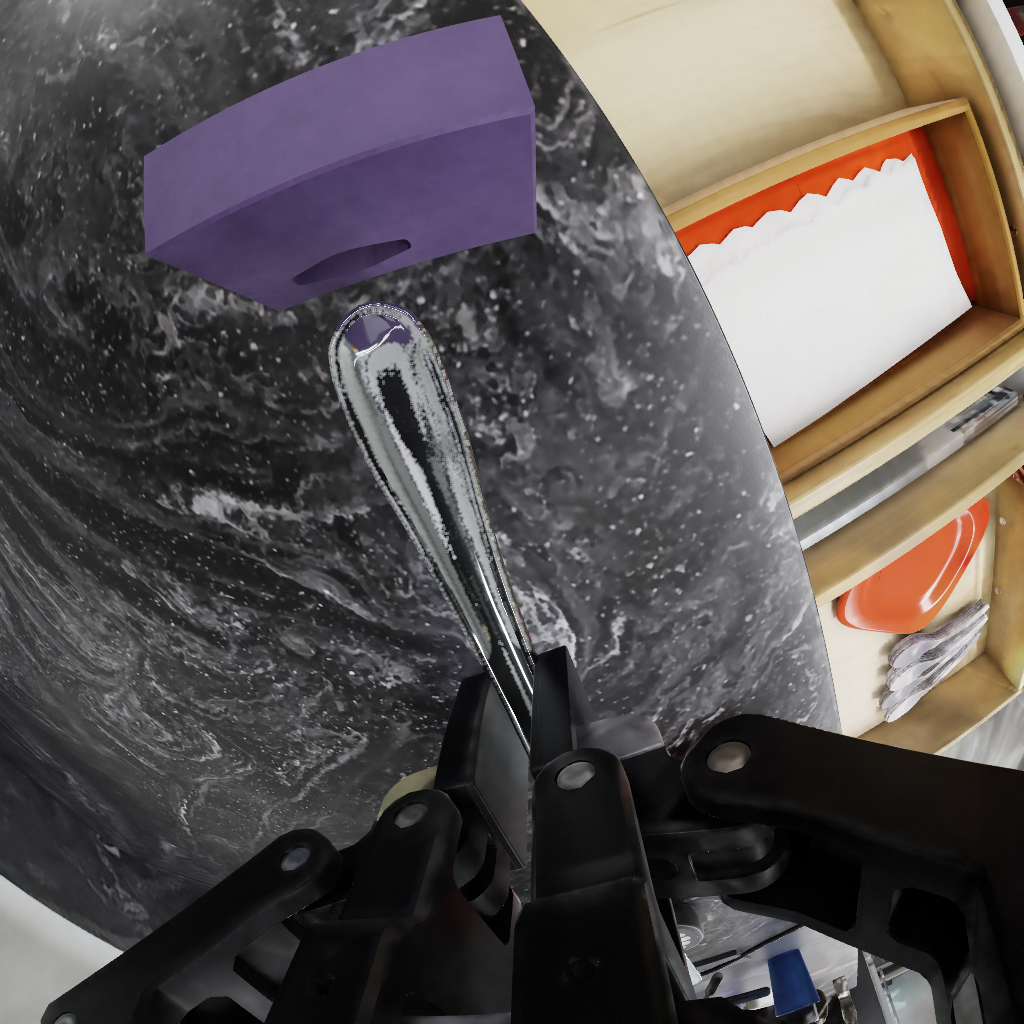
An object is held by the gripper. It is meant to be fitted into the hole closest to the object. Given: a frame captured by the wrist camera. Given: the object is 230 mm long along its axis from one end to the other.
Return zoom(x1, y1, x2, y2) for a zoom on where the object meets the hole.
zoom(0, 190, 630, 820)
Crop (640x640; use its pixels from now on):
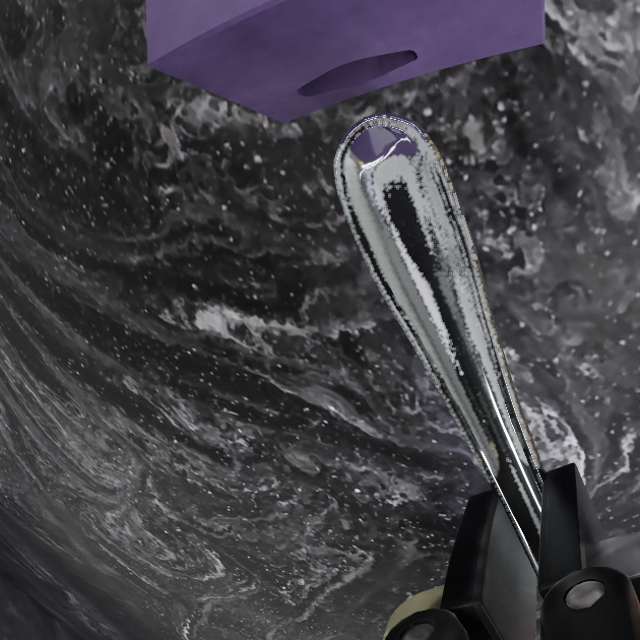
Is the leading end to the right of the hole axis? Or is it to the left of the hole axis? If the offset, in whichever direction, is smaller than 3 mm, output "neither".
neither
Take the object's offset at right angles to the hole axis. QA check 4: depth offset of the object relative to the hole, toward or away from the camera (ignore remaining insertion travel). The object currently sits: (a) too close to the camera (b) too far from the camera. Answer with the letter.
b
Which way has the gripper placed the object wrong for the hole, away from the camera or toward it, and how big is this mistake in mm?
Away from the camera, 5.6 mm.
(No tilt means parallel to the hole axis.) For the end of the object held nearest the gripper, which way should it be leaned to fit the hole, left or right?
left
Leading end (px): (365, 118)
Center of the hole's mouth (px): (355, 73)
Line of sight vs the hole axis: 67 degrees
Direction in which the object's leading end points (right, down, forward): [-0.38, -0.91, -0.16]
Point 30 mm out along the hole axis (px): (391, 236)
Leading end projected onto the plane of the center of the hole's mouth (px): (359, 84)
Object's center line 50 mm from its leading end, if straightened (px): (431, 384)
